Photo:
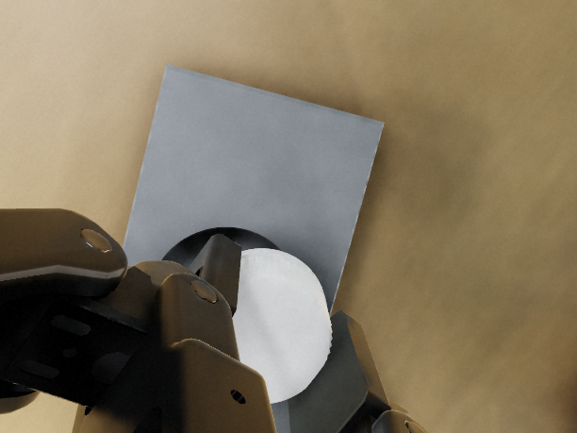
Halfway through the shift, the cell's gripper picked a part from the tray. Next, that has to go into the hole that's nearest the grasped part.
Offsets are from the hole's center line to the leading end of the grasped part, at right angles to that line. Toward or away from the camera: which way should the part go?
Toward the camera
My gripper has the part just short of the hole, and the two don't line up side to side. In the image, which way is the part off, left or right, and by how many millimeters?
Right, 8 mm
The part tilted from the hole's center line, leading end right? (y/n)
Yes
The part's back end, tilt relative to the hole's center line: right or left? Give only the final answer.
Left
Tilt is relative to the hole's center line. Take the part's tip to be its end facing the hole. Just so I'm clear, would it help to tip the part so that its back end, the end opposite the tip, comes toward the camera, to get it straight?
Yes
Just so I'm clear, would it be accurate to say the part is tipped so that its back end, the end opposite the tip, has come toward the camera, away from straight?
No
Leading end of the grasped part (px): (261, 310)
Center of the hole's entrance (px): (225, 301)
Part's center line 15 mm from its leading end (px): (262, 338)
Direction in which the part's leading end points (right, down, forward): [-0.06, -0.18, 0.98]
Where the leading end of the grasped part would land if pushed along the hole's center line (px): (260, 307)
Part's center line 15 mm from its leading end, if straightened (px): (265, 335)
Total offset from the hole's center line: 9 mm
